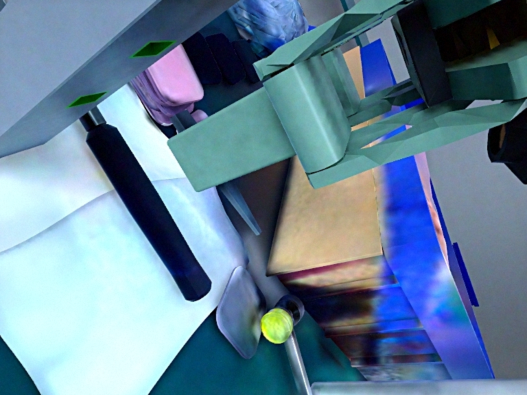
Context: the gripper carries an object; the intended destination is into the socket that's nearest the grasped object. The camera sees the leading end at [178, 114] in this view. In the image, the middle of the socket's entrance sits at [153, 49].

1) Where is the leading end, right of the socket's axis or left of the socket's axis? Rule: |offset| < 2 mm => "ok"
left

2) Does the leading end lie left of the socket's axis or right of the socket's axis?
left

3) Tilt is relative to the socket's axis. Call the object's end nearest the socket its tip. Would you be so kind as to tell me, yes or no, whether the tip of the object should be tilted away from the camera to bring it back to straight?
No

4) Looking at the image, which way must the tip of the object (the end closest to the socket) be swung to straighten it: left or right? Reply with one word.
right

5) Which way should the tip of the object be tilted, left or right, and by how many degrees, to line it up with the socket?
Right, 5 degrees

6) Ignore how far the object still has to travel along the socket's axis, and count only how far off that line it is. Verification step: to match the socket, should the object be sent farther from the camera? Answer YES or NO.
NO

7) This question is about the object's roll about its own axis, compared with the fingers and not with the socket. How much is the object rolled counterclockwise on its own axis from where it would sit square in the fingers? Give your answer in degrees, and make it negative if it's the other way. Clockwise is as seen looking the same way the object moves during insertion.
6

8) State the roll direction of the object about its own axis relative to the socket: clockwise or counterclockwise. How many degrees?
5 degrees counterclockwise
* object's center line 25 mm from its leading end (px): [213, 165]
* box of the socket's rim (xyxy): [132, 41, 173, 56]
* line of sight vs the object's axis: 83 degrees
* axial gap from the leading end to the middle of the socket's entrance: 24.5 mm
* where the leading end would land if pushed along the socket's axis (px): [145, 55]
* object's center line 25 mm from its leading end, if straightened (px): [208, 168]
